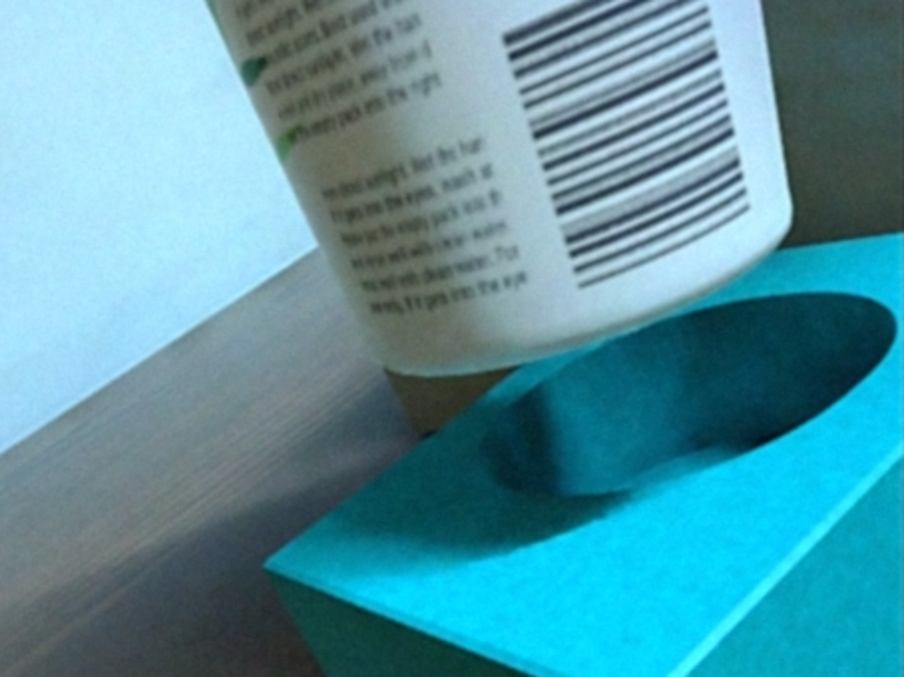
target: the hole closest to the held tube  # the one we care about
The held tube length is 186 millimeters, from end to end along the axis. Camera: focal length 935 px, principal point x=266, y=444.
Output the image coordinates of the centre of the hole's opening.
x=664, y=387
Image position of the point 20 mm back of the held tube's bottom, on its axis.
x=512, y=123
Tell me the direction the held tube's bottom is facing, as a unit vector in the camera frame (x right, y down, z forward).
[0.39, 0.87, 0.31]
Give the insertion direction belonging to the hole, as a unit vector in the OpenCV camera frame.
[0.47, 0.84, 0.28]
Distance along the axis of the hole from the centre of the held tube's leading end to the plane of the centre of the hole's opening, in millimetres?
20.6 mm
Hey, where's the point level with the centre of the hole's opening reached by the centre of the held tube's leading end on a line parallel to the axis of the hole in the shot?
x=626, y=433
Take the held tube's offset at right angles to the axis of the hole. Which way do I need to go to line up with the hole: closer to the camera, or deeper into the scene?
Deeper into the scene.
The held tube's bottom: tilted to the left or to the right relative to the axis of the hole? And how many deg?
5° left
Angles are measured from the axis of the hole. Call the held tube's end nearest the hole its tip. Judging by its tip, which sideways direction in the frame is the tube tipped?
Left
